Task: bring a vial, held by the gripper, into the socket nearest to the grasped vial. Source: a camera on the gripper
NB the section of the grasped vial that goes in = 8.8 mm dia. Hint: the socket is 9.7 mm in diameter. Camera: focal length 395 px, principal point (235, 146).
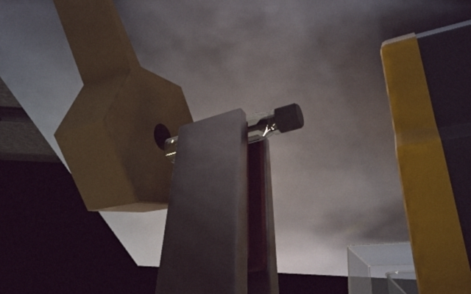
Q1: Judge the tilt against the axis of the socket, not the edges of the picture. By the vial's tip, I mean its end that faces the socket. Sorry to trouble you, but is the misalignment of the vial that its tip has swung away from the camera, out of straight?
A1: No
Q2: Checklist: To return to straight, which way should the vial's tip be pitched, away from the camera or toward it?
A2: The tip should be pitched 2° away from the camera.
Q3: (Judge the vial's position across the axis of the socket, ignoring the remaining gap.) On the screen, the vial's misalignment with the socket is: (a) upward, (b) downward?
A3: (b) downward
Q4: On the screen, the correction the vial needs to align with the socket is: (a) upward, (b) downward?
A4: (a) upward
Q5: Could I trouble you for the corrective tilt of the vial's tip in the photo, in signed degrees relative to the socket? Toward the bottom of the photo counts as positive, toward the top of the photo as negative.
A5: -2°
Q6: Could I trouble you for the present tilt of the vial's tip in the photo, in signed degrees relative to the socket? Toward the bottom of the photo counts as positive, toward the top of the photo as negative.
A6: +2°
